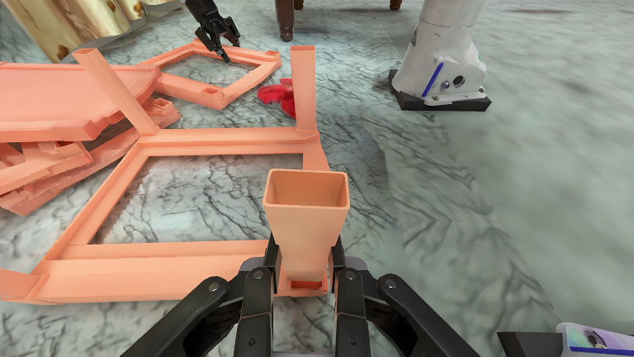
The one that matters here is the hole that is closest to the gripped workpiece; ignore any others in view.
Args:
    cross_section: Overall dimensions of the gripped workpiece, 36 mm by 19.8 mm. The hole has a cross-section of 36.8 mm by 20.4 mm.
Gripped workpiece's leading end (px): (305, 270)
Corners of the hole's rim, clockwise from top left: (289, 268), (322, 267), (322, 288), (288, 289)
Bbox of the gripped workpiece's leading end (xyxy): [287, 260, 321, 281]
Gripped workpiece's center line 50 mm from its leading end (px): (305, 257)
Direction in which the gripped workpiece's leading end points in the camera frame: [-0.05, 0.60, 0.80]
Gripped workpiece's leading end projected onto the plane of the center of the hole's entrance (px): (305, 273)
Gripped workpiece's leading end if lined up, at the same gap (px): (305, 275)
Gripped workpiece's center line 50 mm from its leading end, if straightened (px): (302, 255)

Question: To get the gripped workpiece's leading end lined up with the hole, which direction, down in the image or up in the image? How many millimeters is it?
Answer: Down, 4.9 mm

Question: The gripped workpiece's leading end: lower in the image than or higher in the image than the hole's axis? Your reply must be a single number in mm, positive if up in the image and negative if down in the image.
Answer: 4.9

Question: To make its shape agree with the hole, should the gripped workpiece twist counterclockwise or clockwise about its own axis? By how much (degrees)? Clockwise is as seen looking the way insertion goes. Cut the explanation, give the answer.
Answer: Counterclockwise, 3 degrees

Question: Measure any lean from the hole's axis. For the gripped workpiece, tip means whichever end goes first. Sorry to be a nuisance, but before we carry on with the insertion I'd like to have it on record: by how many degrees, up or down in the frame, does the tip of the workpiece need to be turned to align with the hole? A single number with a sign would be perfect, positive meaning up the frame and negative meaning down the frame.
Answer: -2°

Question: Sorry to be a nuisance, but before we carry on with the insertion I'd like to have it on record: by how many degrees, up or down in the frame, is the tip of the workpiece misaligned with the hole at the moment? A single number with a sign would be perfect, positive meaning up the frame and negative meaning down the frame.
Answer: +2°

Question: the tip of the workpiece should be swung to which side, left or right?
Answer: right
